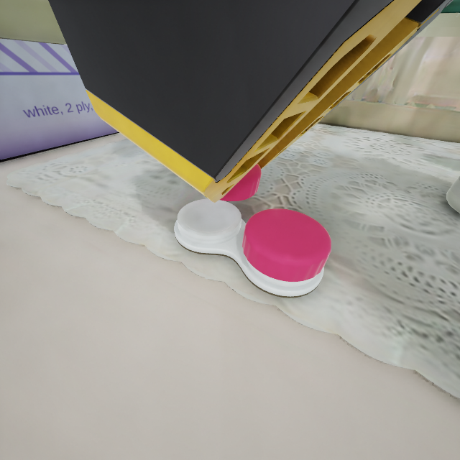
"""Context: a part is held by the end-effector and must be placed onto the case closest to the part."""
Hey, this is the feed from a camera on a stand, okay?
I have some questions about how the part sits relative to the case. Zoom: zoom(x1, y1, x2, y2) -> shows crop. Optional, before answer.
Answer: zoom(160, 140, 300, 280)
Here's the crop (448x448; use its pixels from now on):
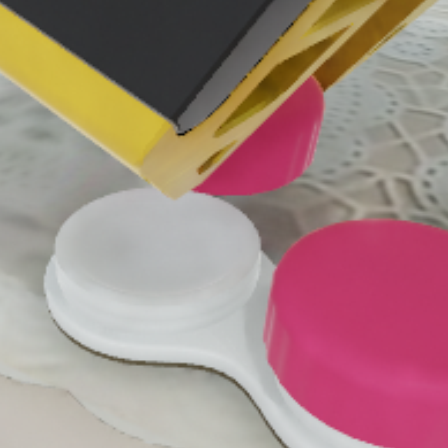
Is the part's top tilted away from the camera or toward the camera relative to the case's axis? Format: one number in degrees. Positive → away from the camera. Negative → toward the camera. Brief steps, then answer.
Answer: If it were straight, the part would be seen about 64° from end-on
It's seen about 60° from end-on
Its top leans 64 - 60 = 4° toward the camera, so its leading end points away from the camera
Answer: -4
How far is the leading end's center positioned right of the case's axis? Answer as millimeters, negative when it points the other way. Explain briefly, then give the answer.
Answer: Leading end at (210, 133), case at (158, 237)
Gap along the axis ≈ 8.6 mm
Pushed straight on, it lands at (208, 188)
Its miss has a component of 49.9 px right
Scale that way ≈ 7.36 px/mm
Offset = 49.9 / 7.36 = 6.8 mm
Answer: 6.8
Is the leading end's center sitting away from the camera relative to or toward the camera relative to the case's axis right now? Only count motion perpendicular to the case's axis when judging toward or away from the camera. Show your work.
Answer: Leading end at (210, 133), case at (158, 237)
Gap along the axis ≈ 8.6 mm
Pushed straight on, it lands at (208, 188)
Its miss has a component of 49.1 px away from the camera
Scale that way ≈ 3.97 px/mm
Offset = 49.1 / 3.97 = 12.4 mm
Answer: Away
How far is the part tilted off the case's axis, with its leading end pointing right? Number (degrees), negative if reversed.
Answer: -5
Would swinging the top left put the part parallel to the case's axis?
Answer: Yes
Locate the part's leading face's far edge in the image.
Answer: (209, 84)
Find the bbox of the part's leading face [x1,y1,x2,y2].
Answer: [103, 83, 314, 197]
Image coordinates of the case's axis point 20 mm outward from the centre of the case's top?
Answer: (154, 86)
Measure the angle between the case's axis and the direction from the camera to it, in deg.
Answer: 55
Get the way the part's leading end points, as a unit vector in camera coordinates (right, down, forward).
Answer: [-0.14, 0.71, 0.69]
